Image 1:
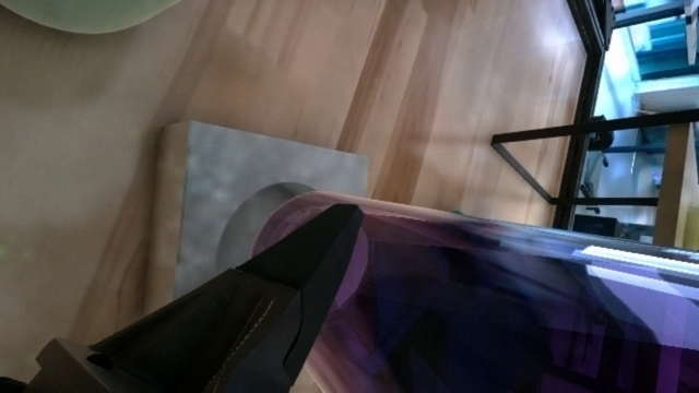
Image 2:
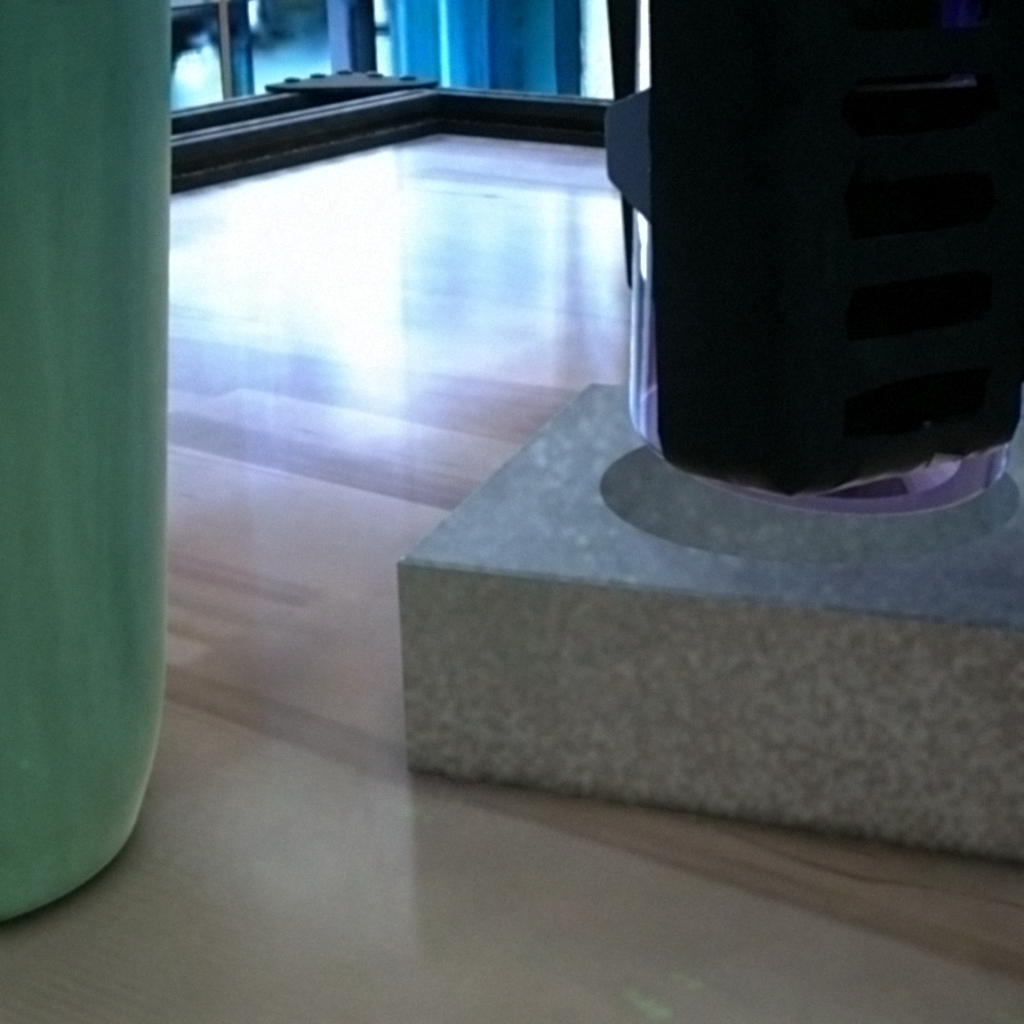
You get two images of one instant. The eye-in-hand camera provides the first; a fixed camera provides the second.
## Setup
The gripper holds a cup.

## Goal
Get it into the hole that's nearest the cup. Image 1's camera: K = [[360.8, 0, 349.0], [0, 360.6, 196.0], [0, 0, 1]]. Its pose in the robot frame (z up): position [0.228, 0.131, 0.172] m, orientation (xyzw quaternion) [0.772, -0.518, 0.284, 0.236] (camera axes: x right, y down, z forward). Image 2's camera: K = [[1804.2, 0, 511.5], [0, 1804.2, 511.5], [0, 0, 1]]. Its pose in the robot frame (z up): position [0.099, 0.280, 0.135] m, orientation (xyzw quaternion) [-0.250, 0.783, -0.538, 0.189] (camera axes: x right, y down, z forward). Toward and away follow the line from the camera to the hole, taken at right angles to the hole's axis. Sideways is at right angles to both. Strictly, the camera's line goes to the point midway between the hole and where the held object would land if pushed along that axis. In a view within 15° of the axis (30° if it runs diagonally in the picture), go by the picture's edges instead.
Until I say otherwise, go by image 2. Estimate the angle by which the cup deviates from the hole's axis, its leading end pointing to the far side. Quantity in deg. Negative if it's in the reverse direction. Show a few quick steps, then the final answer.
Leading end at (816, 435)
10 mm back along its center line: (825, 379)
If it were straight, that would be at (818, 376)
The difference has a component of 1.5 px to the near side
At about 1.73 px/mm, that's 1.5 / 1.73 = 0.9 mm
Its rear end leans asin(0.9 / 10) = 5° that way, so its leading end points to the far side
Answer: 5
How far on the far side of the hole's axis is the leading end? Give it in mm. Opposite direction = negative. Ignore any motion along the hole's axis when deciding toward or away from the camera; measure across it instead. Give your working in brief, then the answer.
Image 2: leading end at (816, 435), hole at (806, 485)
Image 1: leading end at (310, 256), hole at (287, 255)
Let g be the gap along the axis, d the offset away from image 2's camera, and s the offset to the right in image 2
s ≈ 1.4 mm
In image 2 it looks 8.3 mm out along the axis: 0.94 g + 0.34 d = 8.3
In image 1 it looks 10.2 mm out along the axis: 0.58 g + 0.72 d + 0.38 s = 10.2
Solving: g = 5.6 mm, d = 8.9 mm
Answer: 8.9
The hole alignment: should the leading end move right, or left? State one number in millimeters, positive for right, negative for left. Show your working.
Leading end at (816, 435), hole at (806, 485)
Gap along the axis ≈ 5.7 mm
Pushed straight in, it lands at (815, 467)
Its miss has a component of 8.4 px right
Scale that way ≈ 6.18 px/mm
Offset = 8.4 / 6.18 = 1.4 mm
Answer: -1.4
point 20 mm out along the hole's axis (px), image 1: (314, 264)
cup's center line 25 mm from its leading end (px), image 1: (343, 275)
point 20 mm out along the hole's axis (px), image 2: (810, 365)
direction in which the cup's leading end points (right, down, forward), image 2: [-0.07, 0.89, 0.45]
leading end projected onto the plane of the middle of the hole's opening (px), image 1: (303, 254)
